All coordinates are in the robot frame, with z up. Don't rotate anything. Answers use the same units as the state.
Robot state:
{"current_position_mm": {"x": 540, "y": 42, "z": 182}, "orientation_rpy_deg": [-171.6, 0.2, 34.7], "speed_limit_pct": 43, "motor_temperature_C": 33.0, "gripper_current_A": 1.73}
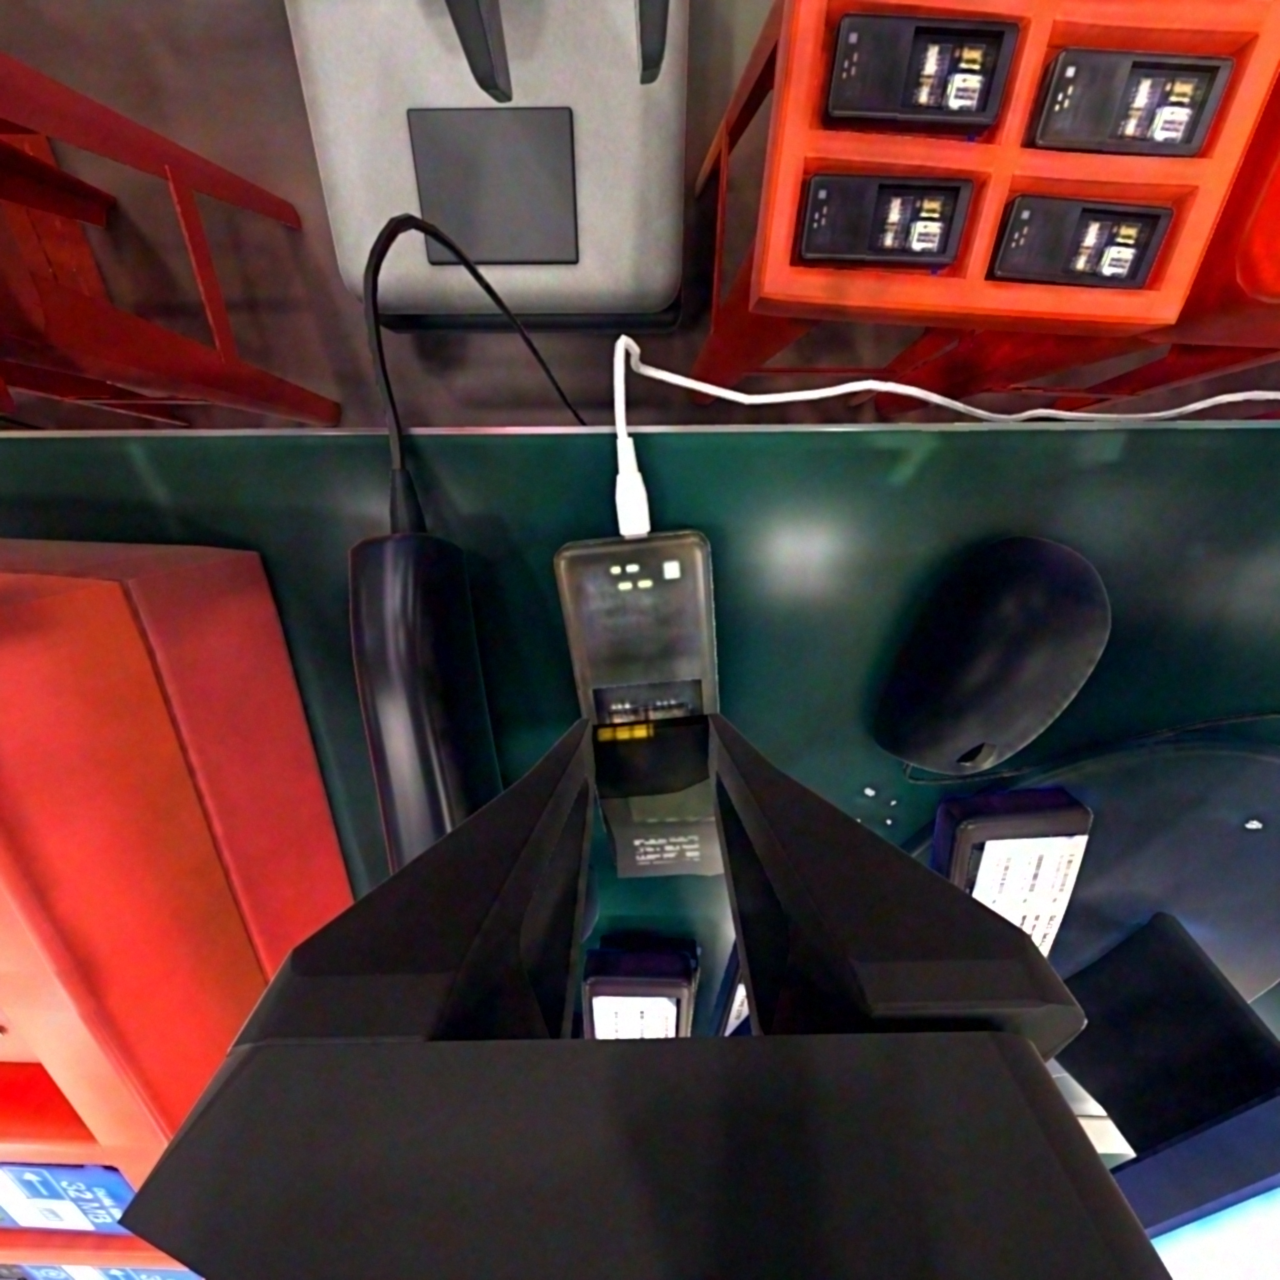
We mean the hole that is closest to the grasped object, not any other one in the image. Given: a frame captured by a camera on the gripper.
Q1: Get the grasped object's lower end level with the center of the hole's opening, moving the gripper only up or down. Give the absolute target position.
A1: {"x": 540, "y": 42, "z": 158}
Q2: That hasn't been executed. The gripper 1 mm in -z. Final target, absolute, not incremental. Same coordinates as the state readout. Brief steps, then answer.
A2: Now at {"x": 540, "y": 42, "z": 182}
Move by {"x": 0, "y": 0, "z": -1}
x: 540 + 0 = 540
y: 42 + 0 = 42
z: 182 - 1 = 181
So: {"x": 540, "y": 42, "z": 181}
